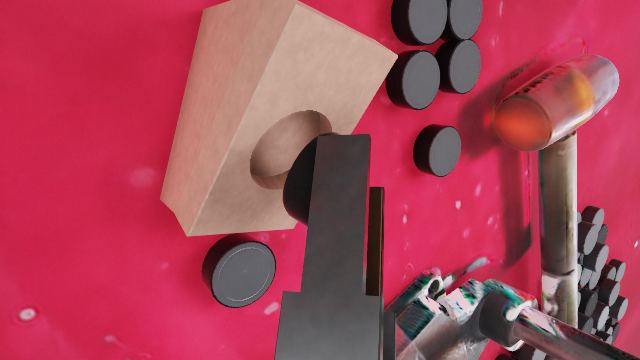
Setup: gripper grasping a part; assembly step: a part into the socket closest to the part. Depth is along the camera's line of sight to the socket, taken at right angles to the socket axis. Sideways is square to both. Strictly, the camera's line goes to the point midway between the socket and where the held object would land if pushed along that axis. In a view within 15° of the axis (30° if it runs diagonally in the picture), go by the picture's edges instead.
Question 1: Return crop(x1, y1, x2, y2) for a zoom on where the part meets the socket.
crop(220, 90, 380, 250)
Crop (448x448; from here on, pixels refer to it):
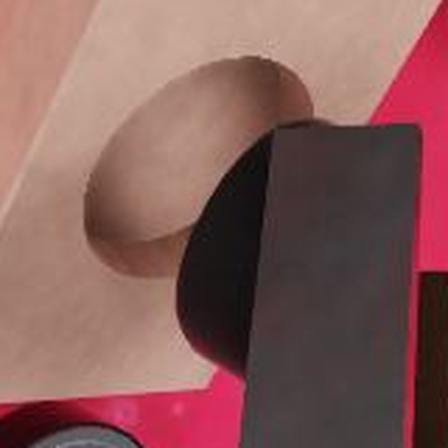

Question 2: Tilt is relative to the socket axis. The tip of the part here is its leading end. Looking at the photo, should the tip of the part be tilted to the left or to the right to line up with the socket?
To the right.

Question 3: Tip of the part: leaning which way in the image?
Left
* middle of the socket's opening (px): [204, 174]
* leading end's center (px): [259, 234]
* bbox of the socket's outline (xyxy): [83, 56, 314, 278]
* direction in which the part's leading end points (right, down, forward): [-0.79, -0.45, 0.42]
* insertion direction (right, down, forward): [-0.56, -0.62, 0.55]
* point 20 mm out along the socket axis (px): [286, 265]
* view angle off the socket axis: 51°
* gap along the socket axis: 13.8 mm
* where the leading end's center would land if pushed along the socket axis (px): [204, 173]
